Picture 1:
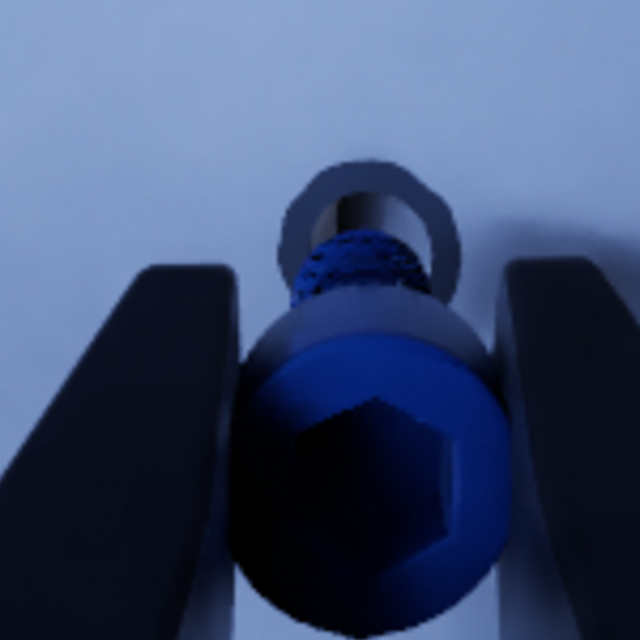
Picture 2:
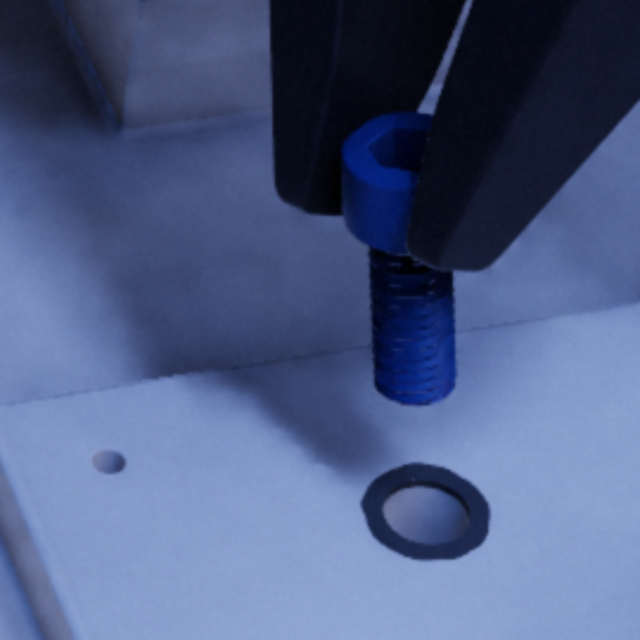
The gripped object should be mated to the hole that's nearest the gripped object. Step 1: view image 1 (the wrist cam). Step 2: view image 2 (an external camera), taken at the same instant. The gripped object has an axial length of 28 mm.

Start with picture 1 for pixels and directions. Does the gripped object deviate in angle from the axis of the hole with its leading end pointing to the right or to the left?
left

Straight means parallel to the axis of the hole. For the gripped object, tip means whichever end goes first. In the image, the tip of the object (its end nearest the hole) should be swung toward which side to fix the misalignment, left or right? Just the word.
right

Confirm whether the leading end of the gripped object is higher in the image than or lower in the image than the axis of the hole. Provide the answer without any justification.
higher

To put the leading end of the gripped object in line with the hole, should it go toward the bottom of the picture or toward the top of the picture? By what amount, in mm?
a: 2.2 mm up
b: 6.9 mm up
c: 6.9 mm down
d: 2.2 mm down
d

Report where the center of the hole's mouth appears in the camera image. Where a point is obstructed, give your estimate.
x=369, y=254

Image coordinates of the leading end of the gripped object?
x=361, y=295

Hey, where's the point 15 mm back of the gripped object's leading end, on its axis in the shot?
x=365, y=379

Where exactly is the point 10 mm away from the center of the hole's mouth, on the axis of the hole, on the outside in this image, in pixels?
x=341, y=294

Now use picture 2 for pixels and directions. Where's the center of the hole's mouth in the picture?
x=426, y=512

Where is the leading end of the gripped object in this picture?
x=415, y=383

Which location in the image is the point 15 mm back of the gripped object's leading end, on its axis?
x=410, y=260

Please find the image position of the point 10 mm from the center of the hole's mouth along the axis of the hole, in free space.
x=440, y=442

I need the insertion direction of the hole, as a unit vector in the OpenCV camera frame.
[-0.14, 0.70, 0.70]

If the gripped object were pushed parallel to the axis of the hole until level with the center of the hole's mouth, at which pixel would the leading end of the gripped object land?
x=391, y=509

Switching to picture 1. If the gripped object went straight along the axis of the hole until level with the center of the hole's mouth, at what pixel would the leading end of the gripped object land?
x=408, y=223

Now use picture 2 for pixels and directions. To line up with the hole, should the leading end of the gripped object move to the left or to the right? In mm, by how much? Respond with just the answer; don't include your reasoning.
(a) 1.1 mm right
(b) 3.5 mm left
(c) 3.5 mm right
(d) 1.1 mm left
c

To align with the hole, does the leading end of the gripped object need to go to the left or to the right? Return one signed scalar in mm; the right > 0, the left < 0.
3.5
